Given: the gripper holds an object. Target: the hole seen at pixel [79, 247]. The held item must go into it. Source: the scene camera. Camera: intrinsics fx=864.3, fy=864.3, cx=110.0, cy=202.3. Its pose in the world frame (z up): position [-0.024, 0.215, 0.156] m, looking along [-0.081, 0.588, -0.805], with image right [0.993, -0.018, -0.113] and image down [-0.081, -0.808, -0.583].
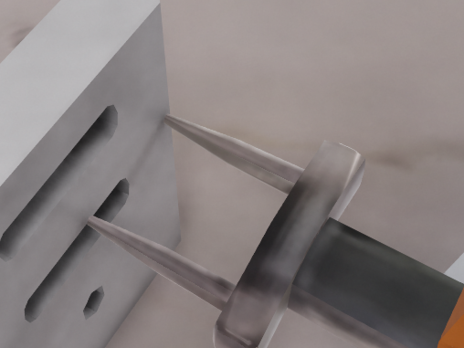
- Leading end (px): [128, 166]
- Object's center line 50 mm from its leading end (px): [408, 308]
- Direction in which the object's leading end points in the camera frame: [-0.83, -0.44, 0.34]
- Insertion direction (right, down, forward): [-0.82, -0.40, 0.40]
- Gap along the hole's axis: 0.3 mm
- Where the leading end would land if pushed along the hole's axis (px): [126, 166]
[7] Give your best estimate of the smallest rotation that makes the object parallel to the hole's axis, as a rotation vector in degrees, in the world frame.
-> [-2, -4, 0]
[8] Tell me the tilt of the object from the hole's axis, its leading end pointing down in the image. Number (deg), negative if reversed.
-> -2
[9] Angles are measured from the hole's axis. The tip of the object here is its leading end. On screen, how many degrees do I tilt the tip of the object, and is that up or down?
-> 2°, down
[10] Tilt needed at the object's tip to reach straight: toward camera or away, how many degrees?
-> Away, 4°
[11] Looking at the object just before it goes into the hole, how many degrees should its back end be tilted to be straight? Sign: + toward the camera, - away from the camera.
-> +4°
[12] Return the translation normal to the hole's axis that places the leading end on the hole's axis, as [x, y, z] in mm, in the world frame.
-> [-8.8, -12.5, -4.9]
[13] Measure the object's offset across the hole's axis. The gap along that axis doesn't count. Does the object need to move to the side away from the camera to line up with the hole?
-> No
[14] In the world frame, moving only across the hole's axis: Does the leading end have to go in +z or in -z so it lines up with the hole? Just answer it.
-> -z
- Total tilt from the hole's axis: 4 degrees
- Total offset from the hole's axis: 16.1 mm
